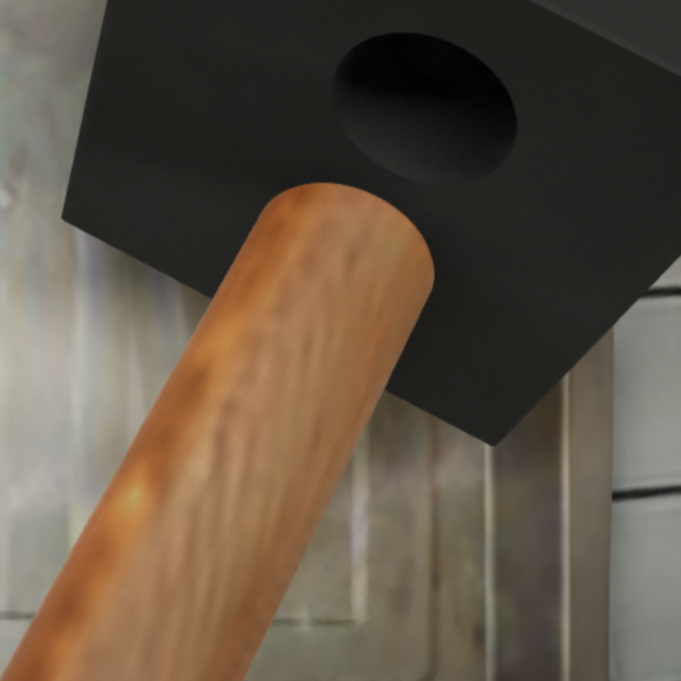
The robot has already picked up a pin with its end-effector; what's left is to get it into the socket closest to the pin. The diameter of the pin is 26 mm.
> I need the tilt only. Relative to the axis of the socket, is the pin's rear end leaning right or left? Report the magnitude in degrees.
1° right

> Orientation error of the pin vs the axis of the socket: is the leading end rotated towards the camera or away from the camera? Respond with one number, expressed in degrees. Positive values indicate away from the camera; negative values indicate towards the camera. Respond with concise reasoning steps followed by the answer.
Leading end at [346, 251]
50 mm back along its center line: [201, 528]
If it were straight, that would be at [192, 537]
The difference has a component of 11.3 px towards the camera
At about 3.33 px/mm, that's 11.3 / 3.33 = 3.4 mm
Its rear end leans asin(3.4 / 50) = 4° that way, so its leading end points away from the camera
=> 4

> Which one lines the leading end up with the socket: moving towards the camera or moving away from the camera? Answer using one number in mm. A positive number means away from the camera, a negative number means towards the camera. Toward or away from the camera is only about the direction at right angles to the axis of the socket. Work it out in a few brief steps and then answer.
Leading end at [346, 251], socket at [421, 112]
Gap along the axis ≈ 22.6 mm
Pushed straight in, it lands at [407, 138]
Its miss has a component of 29.8 px away from the camera
Scale that way ≈ 5.04 px/mm
Offset = 29.8 / 5.04 = 5.9 mm
=> -5.9
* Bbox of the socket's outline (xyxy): [332, 33, 517, 184]
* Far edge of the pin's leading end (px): [317, 304]
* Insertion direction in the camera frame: [0.47, -0.81, 0.36]
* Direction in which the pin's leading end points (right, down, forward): [0.45, -0.79, 0.42]
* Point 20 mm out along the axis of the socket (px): [367, 213]
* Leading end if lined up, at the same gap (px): [359, 227]
